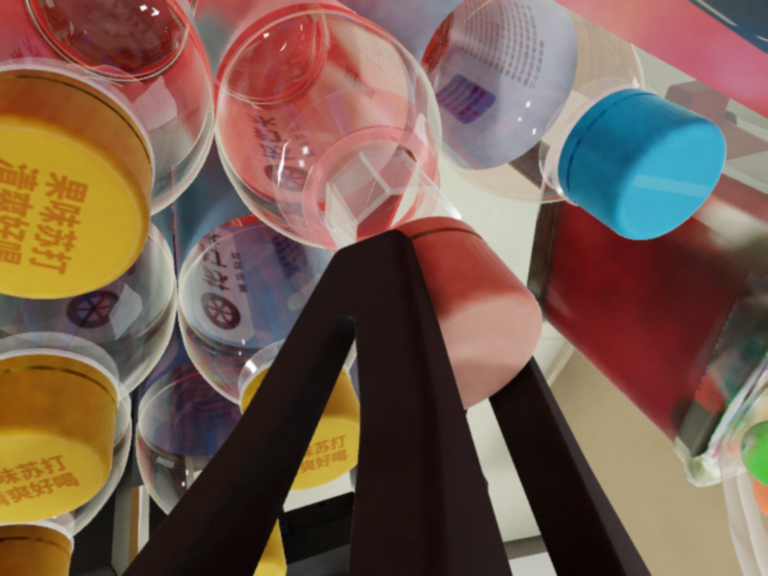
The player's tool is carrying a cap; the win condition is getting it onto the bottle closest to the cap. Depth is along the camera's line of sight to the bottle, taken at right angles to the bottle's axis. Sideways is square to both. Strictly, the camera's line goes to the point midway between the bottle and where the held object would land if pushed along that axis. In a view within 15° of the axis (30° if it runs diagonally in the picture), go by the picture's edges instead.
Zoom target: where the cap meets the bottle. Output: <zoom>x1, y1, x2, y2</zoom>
<zoom>220, 80, 520, 380</zoom>
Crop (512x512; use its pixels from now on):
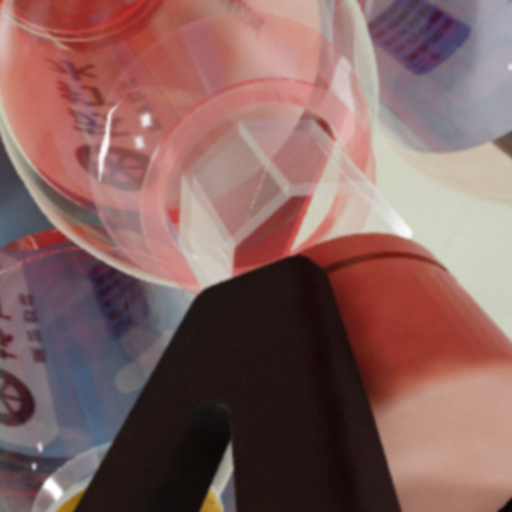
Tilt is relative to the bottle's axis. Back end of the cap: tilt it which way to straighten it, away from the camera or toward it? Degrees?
Toward the camera, 5°
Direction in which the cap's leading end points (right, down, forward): [-0.38, -0.62, 0.68]
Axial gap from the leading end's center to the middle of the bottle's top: 7.9 mm
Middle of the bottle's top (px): [314, 274]
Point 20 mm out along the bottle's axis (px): [390, 381]
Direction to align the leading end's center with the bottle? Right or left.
Right
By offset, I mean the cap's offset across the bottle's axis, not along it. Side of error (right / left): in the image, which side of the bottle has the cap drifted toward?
Left
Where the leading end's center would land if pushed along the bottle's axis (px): [307, 309]
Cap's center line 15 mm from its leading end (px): [398, 443]
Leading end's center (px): [333, 349]
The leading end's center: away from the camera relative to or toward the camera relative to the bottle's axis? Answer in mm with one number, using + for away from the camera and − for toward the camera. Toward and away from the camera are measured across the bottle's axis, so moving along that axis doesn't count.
3.7
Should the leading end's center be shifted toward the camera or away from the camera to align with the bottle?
Toward
